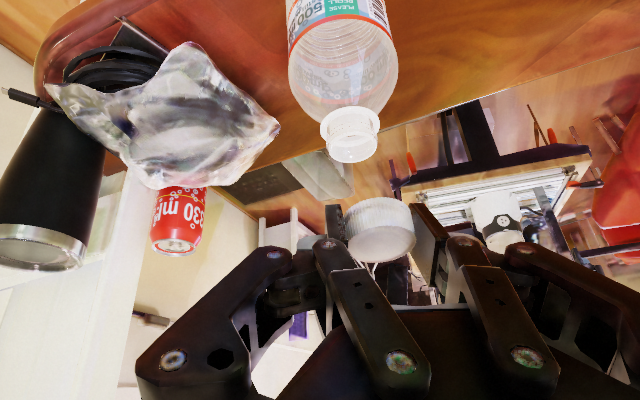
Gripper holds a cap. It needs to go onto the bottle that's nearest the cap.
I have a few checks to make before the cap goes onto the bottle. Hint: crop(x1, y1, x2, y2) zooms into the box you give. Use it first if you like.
crop(300, 90, 520, 310)
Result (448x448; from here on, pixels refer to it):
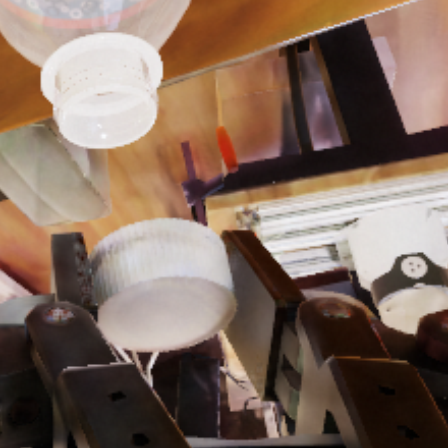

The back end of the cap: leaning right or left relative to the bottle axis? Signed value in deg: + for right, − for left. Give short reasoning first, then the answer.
Leading end at (154, 261)
10 mm back along its center line: (161, 299)
If it were straight, that would be at (161, 303)
The difference has a component of 1.2 px right
At about 4.77 px/mm, that's 1.2 / 4.77 = 0.3 mm
Its back end leans asin(0.3 / 10) = 2° that way, so its leading end points left
Final answer: 2

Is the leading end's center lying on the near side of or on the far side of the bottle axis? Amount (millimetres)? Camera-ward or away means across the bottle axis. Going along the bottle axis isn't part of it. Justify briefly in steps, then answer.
Leading end at (154, 261), bottle at (107, 120)
Gap along the axis ≈ 43.4 mm
Pushed straight on, it lands at (131, 104)
Its miss has a component of 12.7 px to the near side
Scale that way ≈ 2.42 px/mm
Offset = 12.7 / 2.42 = 5.2 mm
Final answer: 5.2 mm to the near side

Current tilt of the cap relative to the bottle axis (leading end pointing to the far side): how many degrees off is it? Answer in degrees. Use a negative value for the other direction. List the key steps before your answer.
If it were straight, the cap would be seen about 64° from end-on
It's seen about 54° from end-on
Its back end leans 64 - 54 = 10° to the near side, so its leading end points to the far side
Final answer: 10
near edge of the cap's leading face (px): (149, 217)
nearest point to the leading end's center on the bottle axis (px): (127, 274)
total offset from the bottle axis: 8.3 mm
